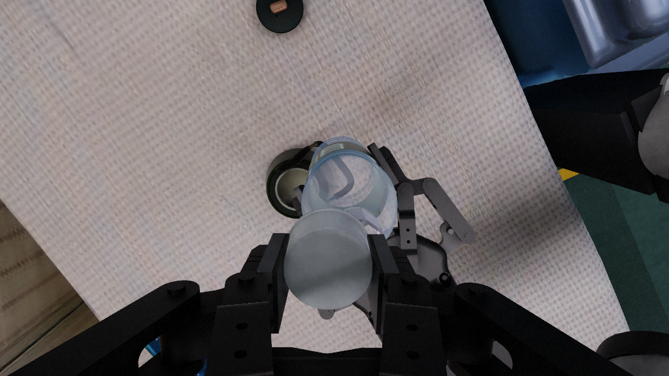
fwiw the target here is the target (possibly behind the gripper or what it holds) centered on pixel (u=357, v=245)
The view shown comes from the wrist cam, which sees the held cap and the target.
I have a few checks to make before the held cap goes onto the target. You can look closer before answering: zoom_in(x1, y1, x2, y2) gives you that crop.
zoom_in(240, 120, 460, 340)
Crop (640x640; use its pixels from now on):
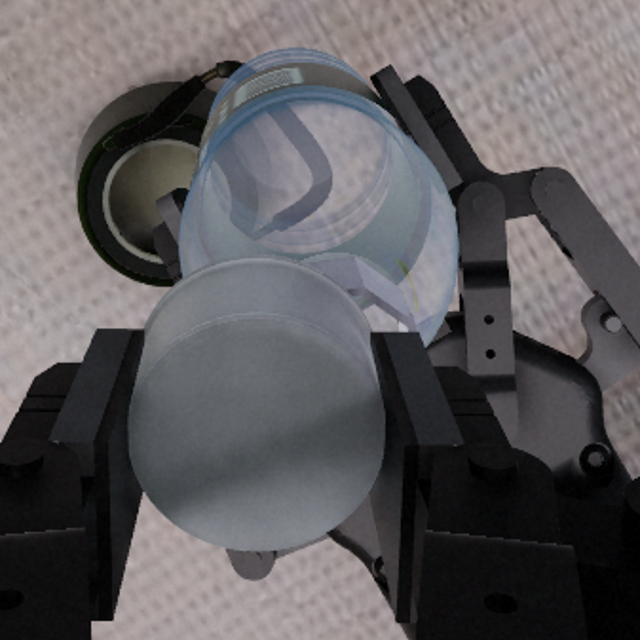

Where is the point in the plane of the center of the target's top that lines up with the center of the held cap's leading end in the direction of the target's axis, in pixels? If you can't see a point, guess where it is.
(257, 310)

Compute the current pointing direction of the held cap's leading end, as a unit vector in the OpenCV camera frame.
[-0.01, -0.25, 0.97]

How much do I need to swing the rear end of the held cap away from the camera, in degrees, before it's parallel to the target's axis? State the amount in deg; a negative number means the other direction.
-1

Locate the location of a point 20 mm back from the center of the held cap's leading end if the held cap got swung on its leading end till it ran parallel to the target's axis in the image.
(257, 432)

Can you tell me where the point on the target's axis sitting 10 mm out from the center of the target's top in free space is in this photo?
(348, 389)

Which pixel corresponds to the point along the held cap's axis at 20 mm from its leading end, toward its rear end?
(256, 433)

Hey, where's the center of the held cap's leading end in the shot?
(257, 369)

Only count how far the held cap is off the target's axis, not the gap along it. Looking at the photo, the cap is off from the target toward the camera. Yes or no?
Yes

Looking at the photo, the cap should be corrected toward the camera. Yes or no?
No

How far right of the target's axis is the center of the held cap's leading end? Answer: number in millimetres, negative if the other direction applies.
-13.1

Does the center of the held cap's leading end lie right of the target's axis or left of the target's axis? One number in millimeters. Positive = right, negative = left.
-13.1

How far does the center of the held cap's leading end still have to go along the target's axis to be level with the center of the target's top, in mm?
24.3 mm

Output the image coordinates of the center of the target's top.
(343, 364)

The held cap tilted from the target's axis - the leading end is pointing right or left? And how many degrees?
0 deg

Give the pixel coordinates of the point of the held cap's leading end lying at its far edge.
(270, 478)

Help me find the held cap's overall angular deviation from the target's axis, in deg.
1 deg
